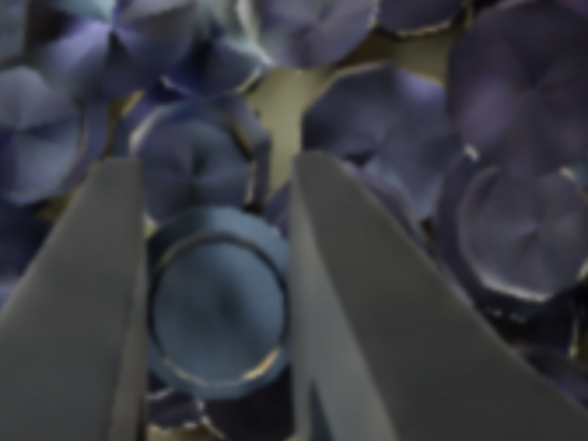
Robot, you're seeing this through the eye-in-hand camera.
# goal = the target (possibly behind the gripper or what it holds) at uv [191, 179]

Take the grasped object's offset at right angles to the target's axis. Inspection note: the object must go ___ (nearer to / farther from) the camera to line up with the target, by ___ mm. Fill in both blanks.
Nearer to, 6 mm
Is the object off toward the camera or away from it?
away
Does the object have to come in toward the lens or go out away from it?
in
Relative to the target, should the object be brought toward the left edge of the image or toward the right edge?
It should be brought toward the left edge.
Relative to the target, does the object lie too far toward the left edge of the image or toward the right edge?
It lies too far toward the right edge.
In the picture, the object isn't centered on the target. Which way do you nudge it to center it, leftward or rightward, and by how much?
Leftward, 2 mm
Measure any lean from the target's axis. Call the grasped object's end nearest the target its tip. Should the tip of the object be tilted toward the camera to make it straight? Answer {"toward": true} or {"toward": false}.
{"toward": true}
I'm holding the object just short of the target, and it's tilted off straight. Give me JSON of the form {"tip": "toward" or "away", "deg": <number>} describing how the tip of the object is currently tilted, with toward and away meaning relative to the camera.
{"tip": "away", "deg": 18}
